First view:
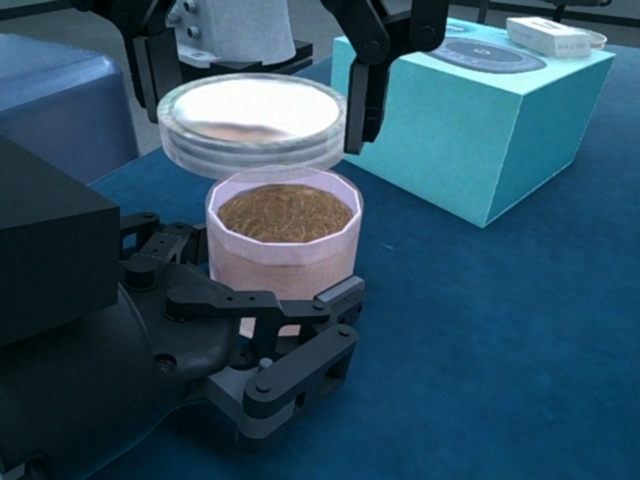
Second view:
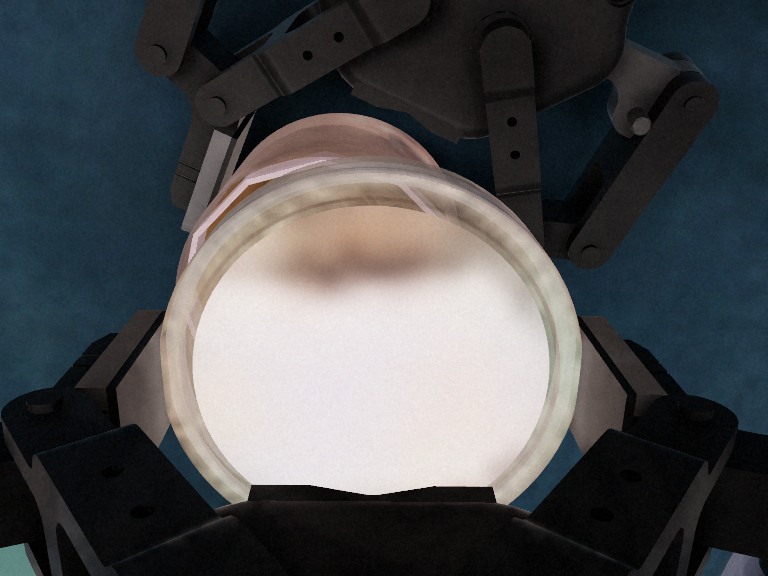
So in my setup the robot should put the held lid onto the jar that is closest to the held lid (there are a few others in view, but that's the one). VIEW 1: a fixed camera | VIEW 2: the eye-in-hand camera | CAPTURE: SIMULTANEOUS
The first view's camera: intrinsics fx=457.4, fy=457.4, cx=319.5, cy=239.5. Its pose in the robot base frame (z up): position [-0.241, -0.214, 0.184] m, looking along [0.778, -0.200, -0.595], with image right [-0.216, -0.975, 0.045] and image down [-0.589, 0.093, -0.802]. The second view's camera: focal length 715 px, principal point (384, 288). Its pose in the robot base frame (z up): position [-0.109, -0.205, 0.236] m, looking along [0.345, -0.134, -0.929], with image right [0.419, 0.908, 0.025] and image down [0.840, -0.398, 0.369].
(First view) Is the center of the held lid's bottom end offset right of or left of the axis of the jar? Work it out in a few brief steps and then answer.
Leading end at (258, 136), jar at (287, 200)
Gap along the axis ≈ 34.2 mm
Pushed straight on, it lands at (260, 200)
Its miss has a component of 26.8 px left
Scale that way ≈ 2.02 px/mm
Offset = 26.8 / 2.02 = 13.3 mm
=> Left

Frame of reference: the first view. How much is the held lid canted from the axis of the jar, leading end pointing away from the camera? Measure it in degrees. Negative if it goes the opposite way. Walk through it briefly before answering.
If it were straight, the held lid would be seen about 66° from end-on
It's seen about 65° from end-on
Its rear end leans 66 - 65 = 1° closer to the camera, so its leading end points farther from the camera
=> 1

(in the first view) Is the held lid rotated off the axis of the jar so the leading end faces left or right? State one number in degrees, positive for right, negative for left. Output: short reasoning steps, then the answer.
Leading end at (258, 136)
10 mm back along its center line: (257, 114)
If it were straight, that would be at (257, 114)
The difference has a component of 0.1 px right
At about 2.3 px/mm, that's 0.1 / 2.3 = 0.0 mm
Its rear end leans asin(0.0 / 10) = 0° that way
=> 0
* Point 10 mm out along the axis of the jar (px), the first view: (287, 182)
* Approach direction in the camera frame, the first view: [-0.05, 0.80, 0.60]
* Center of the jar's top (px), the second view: (322, 304)
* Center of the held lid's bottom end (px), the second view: (371, 348)
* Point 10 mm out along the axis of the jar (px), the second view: (319, 319)
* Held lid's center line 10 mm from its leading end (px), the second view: (371, 370)
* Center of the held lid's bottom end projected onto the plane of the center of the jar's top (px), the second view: (370, 289)

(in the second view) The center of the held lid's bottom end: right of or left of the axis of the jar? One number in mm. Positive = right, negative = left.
12.4

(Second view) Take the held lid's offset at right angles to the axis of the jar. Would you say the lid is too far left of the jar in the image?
No

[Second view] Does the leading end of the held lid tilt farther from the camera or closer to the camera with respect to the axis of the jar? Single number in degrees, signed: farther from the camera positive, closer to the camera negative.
1

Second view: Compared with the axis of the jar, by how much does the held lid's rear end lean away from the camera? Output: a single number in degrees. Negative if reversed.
-1

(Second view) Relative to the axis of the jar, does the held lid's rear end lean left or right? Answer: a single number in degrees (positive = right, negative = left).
-1
